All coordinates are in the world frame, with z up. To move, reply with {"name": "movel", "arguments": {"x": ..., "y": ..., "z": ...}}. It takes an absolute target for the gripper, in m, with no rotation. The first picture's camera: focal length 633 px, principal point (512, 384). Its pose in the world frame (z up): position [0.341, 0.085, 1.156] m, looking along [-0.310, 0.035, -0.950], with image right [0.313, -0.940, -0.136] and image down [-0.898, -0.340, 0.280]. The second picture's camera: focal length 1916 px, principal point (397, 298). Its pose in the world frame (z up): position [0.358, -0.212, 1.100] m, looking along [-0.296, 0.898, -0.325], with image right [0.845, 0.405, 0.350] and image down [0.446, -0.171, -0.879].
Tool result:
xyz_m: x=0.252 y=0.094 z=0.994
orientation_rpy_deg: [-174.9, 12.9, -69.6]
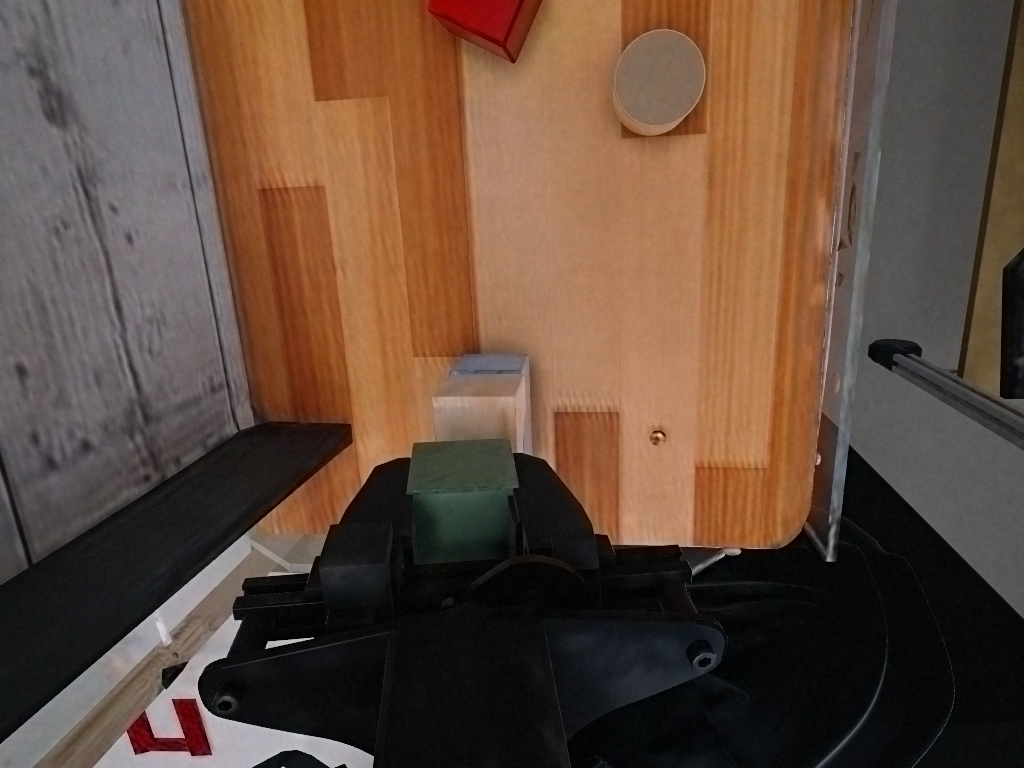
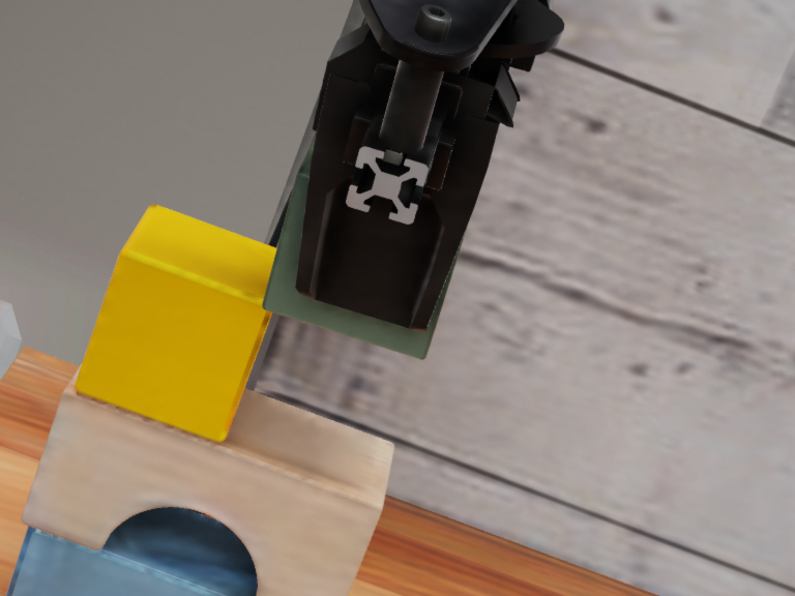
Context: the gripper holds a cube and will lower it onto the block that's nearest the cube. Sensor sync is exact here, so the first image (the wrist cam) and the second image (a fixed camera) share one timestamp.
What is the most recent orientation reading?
[-174.9, 12.9, -69.6]
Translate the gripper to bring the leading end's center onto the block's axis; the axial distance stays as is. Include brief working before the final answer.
Now at x=0.252 y=0.094 z=0.994
Move by x=0.001 y=0.003 z=0.000
x: 0.252 + 0.001 = 0.253
y: 0.094 + 0.003 = 0.097
z: 0.994 + 0.000 = 0.994
So: {"name": "movel", "arguments": {"x": 0.253, "y": 0.097, "z": 0.994}}
